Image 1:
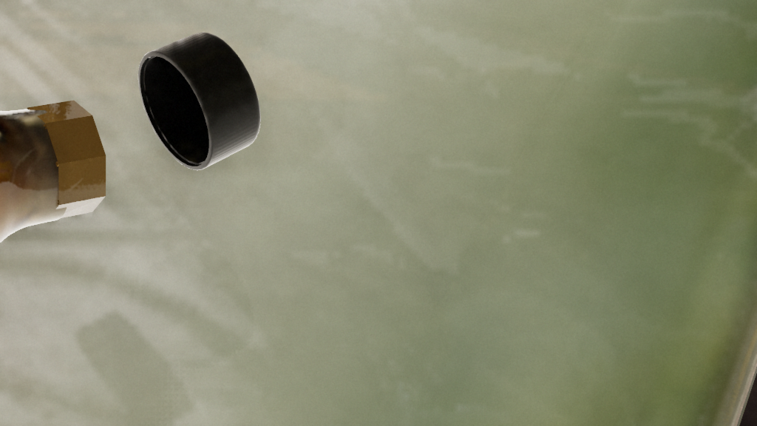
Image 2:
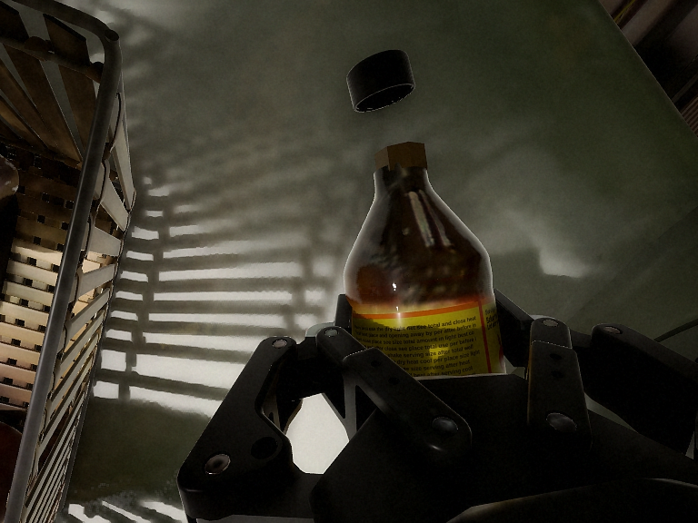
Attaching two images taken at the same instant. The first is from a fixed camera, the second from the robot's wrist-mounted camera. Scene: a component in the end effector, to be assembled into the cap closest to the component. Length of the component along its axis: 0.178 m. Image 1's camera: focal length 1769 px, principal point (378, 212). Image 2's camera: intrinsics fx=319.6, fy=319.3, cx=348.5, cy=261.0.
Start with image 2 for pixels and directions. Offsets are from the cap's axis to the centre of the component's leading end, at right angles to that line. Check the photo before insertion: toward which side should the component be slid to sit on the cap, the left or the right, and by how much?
The left, 0.7 mm

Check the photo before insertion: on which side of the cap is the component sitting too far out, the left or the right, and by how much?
The right, 0.7 mm

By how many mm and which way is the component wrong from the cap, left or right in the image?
0.7 mm right

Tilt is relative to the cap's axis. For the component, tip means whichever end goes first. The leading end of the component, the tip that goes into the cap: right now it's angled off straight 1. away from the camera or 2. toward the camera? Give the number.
1

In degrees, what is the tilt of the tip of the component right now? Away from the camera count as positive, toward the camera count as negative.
+12°

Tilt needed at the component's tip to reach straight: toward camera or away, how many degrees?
Toward, 12°

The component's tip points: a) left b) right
b

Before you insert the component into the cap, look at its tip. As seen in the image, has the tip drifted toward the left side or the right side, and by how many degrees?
The right side, 6 degrees
